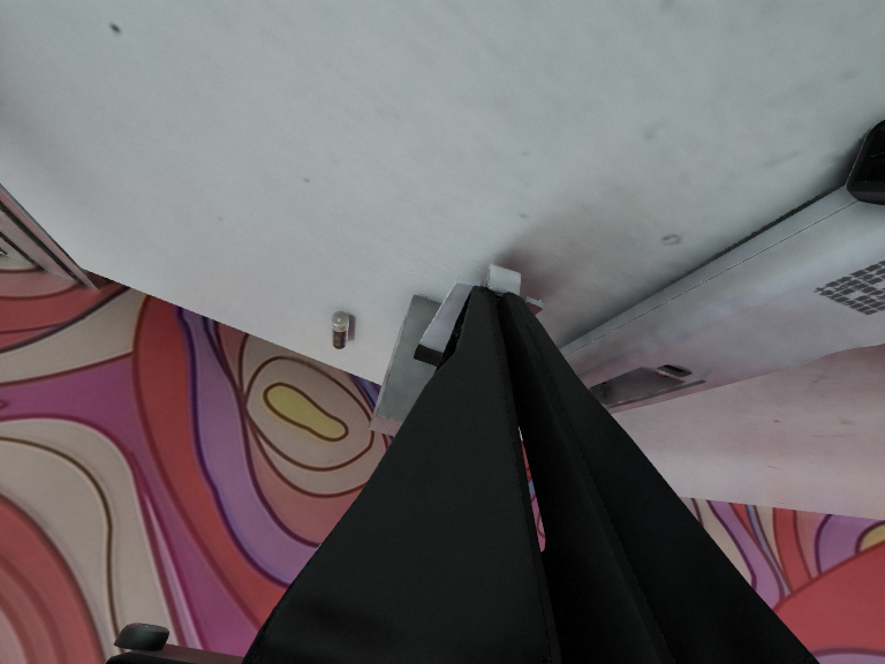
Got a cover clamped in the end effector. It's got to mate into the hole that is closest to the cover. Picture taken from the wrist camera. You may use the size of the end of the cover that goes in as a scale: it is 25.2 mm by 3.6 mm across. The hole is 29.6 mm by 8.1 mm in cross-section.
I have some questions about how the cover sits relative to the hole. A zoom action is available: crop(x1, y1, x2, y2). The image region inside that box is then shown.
crop(330, 200, 520, 390)
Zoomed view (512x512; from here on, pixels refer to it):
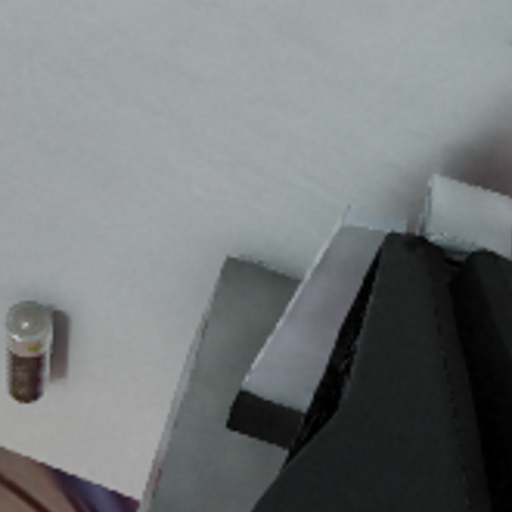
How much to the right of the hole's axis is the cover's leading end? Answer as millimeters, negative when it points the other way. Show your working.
Leading end at x=314, y=408, hole at x=312, y=434
Gap along the axis ≈ 10.7 mm
Pushed straight in, it lands at x=297, y=428
Its miss has a component of 14.5 px to the left
Scale that way ≈ 5.61 px/mm
Offset = 14.5 / 5.61 = 2.6 mm
Answer: -2.6
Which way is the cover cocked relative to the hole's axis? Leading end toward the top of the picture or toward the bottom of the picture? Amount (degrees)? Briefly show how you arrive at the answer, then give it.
Leading end at x=314, y=408
50 mm back along its center line: x=424, y=290
If it were straight, that would be at x=437, y=264
The difference has a component of 27.3 px toward the bottom of the picture
At about 7.98 px/mm, that's 27.3 / 7.98 = 3.4 mm
Its tail end leans asin(3.4 / 50) = 4° that way, so its leading end points toward the top of the picture
Answer: 4° up
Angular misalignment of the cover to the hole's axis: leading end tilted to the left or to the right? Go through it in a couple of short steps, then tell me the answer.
Leading end at x=314, y=408
50 mm back along its center line: x=424, y=290
If it were straight, that would be at x=437, y=264
The difference has a component of 13.9 px to the left
At about 8.42 px/mm, that's 13.9 / 8.42 = 1.7 mm
Its tail end leans asin(1.7 / 50) = 2° that way, so its leading end points to the right
Answer: right
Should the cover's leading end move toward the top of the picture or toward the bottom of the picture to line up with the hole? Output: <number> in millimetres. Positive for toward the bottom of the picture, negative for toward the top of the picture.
0.9
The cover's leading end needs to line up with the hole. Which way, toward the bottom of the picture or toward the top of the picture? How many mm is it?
0.9 mm down
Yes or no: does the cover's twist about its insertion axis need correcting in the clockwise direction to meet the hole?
Yes
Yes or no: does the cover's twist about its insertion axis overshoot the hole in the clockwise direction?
No
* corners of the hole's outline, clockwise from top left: x=236, y=387, x=395, y=438, x=387, y=481, x=224, y=430
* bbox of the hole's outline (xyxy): [224, 387, 395, 481]
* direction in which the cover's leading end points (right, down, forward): [-0.23, 0.31, 0.92]
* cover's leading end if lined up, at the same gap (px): x=330, y=414
